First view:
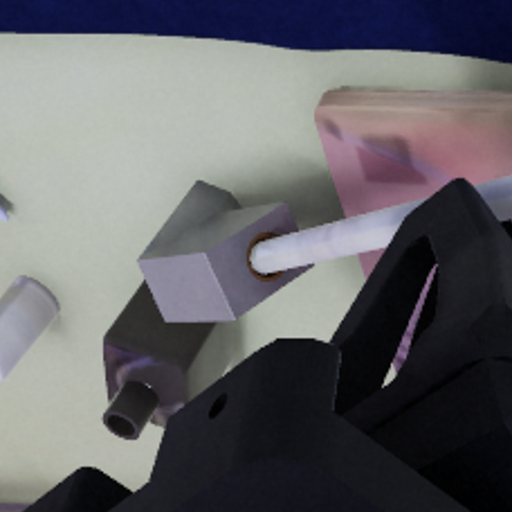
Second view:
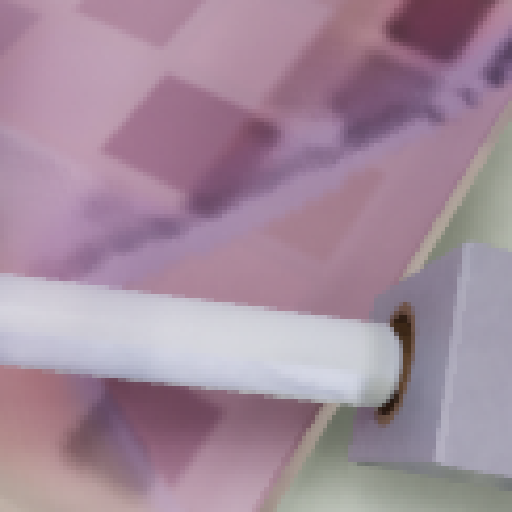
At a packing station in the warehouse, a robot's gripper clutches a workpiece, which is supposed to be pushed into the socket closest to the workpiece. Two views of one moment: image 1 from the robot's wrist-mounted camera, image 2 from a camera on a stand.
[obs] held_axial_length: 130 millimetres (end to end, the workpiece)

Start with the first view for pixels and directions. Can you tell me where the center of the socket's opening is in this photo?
(267, 256)
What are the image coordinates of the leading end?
(262, 258)
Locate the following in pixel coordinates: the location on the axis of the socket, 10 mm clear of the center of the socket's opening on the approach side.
(291, 254)
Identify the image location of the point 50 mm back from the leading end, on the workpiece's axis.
(388, 227)
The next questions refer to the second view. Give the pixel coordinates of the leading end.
(394, 367)
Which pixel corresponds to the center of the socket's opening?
(393, 364)
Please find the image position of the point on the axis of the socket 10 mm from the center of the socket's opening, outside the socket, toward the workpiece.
(285, 342)
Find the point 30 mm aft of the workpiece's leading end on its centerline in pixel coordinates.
(40, 323)
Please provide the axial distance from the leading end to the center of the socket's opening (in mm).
0.4 mm
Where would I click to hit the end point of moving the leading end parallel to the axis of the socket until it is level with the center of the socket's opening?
(398, 368)
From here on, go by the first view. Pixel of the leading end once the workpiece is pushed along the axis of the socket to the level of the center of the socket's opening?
(261, 258)
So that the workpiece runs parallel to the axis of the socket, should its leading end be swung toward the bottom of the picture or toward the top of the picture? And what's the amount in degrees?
up, 4 degrees
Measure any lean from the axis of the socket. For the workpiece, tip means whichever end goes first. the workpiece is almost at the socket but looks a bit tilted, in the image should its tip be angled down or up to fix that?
its tip should be angled up.
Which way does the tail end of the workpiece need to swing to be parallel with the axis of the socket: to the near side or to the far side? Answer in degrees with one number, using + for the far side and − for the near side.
1
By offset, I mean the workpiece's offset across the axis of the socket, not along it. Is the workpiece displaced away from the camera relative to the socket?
No
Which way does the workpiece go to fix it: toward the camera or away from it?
Away from the camera, 1.8 mm.
